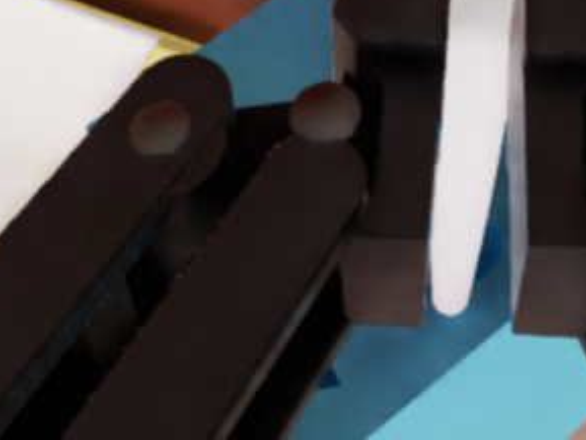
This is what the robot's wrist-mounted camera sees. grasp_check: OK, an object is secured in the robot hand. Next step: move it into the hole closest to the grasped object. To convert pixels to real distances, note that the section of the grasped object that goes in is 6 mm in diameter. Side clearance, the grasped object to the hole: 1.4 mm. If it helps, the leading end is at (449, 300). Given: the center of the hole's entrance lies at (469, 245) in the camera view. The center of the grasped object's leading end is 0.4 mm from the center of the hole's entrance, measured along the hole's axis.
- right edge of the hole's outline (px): (503, 241)
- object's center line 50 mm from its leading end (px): (472, 86)
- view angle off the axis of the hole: 30°
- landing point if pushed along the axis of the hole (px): (451, 302)
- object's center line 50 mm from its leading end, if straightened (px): (295, 84)

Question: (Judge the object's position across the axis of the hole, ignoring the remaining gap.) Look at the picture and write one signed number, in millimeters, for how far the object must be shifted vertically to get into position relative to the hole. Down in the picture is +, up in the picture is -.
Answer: -6 mm

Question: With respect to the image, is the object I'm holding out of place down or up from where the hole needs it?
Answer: down

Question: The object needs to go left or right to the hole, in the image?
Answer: Right

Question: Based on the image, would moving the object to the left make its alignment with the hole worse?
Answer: Yes

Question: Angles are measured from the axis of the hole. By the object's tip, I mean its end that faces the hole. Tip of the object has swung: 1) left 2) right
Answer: 1
